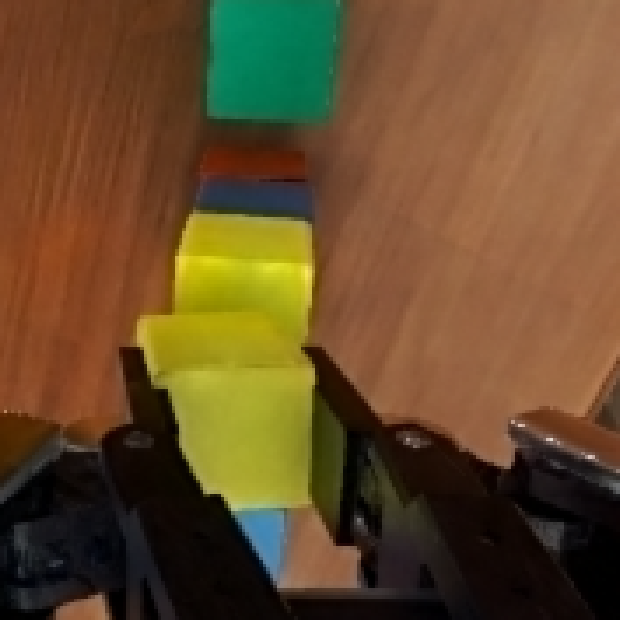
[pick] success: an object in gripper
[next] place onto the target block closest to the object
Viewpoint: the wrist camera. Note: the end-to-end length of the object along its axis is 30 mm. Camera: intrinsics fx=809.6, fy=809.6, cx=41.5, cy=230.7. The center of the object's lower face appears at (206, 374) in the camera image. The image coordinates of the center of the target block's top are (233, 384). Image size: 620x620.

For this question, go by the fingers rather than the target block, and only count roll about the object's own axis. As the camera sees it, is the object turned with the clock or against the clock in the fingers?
against

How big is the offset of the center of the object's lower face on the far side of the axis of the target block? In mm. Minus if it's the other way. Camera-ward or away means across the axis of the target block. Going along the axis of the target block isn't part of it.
-5.7

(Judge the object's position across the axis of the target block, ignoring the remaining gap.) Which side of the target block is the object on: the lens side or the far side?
the lens side

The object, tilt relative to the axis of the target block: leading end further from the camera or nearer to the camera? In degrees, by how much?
9.7° further

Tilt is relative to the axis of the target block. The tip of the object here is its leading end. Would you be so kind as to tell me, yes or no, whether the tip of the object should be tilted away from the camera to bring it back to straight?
No

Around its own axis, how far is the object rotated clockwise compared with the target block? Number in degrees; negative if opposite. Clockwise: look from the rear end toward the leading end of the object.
-4.1
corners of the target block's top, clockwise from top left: (175, 254), (315, 267), (287, 503), (163, 483)
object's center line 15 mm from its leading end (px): (220, 404)
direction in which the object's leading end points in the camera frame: [0.01, -0.22, 0.97]
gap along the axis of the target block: 7.6 mm
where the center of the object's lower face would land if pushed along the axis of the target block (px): (209, 357)
